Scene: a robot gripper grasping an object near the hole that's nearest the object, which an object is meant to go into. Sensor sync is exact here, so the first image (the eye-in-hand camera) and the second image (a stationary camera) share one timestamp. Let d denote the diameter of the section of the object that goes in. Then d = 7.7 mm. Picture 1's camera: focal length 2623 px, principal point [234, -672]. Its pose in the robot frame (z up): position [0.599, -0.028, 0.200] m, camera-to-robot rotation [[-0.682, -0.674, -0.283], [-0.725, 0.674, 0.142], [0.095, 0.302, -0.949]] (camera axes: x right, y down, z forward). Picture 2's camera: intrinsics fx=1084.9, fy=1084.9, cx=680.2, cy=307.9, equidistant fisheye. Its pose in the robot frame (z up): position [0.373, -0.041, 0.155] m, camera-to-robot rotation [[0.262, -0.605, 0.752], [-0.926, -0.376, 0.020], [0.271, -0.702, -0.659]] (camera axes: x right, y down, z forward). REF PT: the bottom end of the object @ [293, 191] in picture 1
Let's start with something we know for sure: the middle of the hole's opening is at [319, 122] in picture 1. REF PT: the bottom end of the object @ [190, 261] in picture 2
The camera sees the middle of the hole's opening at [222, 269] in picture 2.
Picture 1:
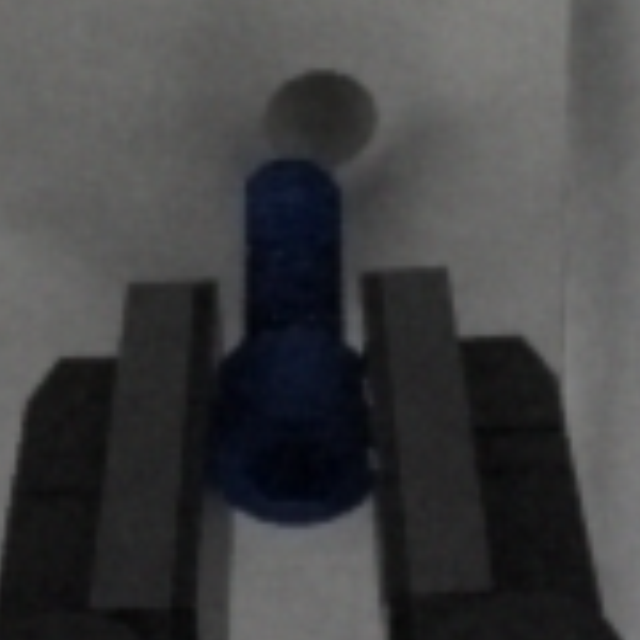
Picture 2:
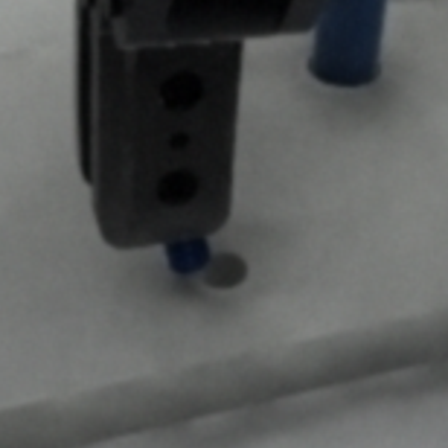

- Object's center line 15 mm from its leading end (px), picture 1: [293, 342]
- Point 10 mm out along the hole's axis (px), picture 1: [336, 199]
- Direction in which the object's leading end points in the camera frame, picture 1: [0.02, -0.47, 0.88]
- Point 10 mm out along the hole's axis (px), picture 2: [222, 226]
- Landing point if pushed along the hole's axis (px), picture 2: [190, 266]
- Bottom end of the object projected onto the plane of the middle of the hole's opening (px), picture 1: [291, 181]
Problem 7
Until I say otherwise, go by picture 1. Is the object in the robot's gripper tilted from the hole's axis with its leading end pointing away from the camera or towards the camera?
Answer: Towards
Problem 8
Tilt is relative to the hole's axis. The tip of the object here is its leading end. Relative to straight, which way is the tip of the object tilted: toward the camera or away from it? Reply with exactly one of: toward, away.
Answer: toward
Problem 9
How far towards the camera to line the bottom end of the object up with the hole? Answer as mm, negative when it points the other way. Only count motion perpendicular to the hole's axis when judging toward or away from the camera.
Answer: 4.9
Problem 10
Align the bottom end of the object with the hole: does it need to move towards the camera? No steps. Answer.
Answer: Yes
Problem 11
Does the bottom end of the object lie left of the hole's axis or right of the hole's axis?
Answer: Left
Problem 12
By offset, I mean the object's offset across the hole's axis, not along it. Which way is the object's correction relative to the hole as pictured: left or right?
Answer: Right
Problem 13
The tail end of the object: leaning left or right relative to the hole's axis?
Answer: Left
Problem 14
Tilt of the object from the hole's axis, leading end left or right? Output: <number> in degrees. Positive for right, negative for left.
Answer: 8
